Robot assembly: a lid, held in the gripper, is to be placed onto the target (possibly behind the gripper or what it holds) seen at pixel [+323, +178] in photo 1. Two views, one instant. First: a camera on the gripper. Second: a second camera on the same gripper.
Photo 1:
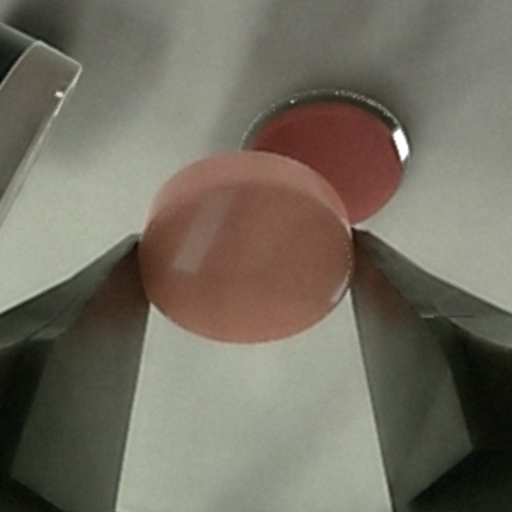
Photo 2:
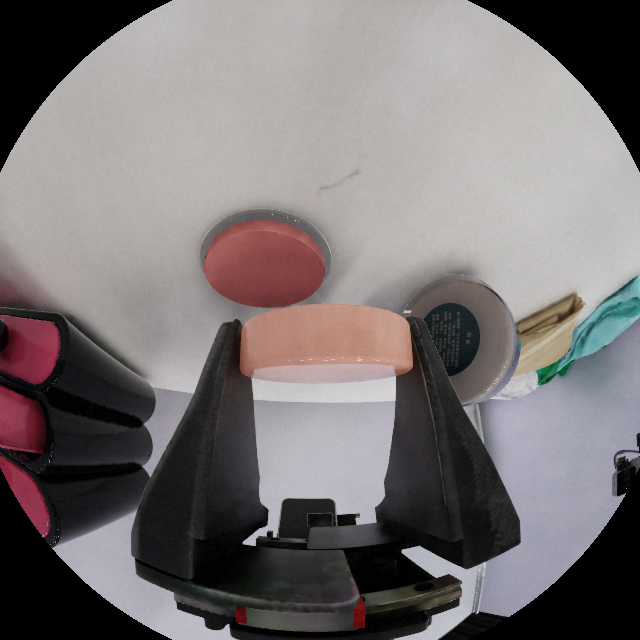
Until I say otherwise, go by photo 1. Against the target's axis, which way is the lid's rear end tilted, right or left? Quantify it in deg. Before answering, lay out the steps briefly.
Leading end at (247, 238)
10 mm back along its center line: (247, 263)
If it were straight, that would be at (245, 267)
The difference has a component of 1.7 px right
At about 3.85 px/mm, that's 1.7 / 3.85 = 0.4 mm
Its rear end leans asin(0.4 / 10) = 2° that way, so its leading end points left
So: 2° right
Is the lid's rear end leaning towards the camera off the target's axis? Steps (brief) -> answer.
If it were straight, the lid would be seen about 48° from end-on
It's seen about 39° from end-on
Its rear end leans 48 - 39 = 9° towards the camera, so its leading end points away from the camera
So: yes
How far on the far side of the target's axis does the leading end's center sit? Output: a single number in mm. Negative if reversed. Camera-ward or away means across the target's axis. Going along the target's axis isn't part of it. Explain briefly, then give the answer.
Photo 1: leading end at (247, 238), target at (323, 178)
Photo 2: leading end at (325, 336), target at (263, 277)
Let g be the gap along the axis, d the offset away from photo 1's camera, and s the offset to the right in photo 1
s ≈ -22.7 mm
In photo 1 it looks 14.4 mm out along the axis: 0.66 g + 0.75 d + 0.08 s = 14.4
In photo 2 it looks 17.6 mm out along the axis: 0.79 g - 0.59 d + 0.17 s = 17.6
Solving: g = 26.1 mm, d = -1.4 mm
So: -1.4
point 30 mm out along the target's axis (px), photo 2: (258, 349)
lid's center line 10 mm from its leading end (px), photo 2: (326, 365)
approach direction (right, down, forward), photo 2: [-0.05, -0.88, 0.47]
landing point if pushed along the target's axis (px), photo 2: (321, 275)
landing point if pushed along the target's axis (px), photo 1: (250, 176)
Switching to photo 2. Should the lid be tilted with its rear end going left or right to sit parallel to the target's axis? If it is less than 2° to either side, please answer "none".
none
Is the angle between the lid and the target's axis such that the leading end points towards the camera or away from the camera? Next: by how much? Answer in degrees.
8° towards
